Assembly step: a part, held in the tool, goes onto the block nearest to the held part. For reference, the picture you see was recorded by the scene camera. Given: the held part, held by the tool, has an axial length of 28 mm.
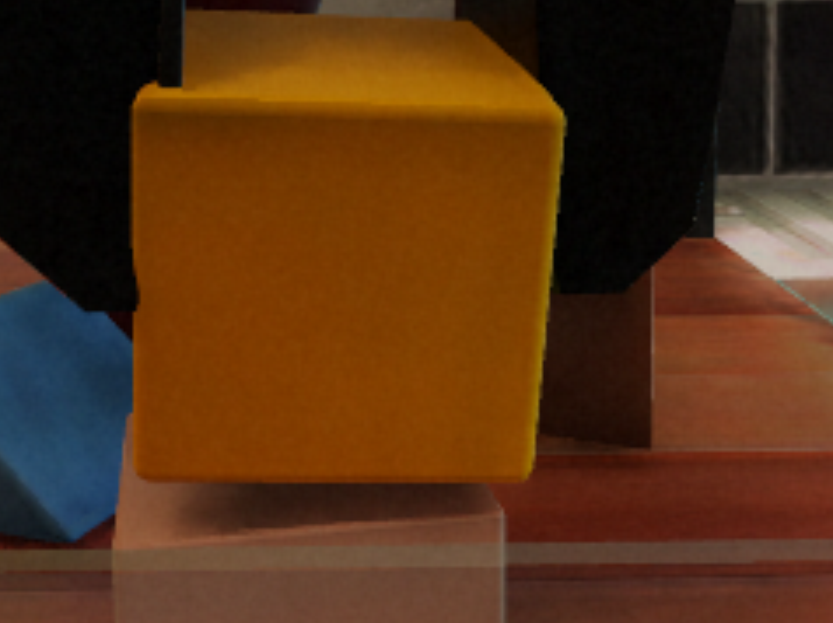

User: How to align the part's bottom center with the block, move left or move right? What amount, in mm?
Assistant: left, 2.9 mm
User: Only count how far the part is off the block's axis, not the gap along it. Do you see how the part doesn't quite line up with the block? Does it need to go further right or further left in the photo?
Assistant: It needs to go further left.
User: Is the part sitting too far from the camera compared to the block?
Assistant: No
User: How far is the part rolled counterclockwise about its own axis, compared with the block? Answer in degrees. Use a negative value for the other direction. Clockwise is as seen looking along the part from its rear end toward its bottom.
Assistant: -5.4
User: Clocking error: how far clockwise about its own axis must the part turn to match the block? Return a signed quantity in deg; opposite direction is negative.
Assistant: -5.4
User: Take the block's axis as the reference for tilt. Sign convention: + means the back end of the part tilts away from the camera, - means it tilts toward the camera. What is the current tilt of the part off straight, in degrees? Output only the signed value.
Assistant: -10.6
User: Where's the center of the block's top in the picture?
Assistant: [296, 455]
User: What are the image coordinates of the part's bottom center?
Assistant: [330, 390]
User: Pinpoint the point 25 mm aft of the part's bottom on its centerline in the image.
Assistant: [343, 93]
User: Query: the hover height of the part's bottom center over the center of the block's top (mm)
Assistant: 5.8 mm
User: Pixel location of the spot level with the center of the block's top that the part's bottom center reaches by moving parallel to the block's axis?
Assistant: [331, 460]
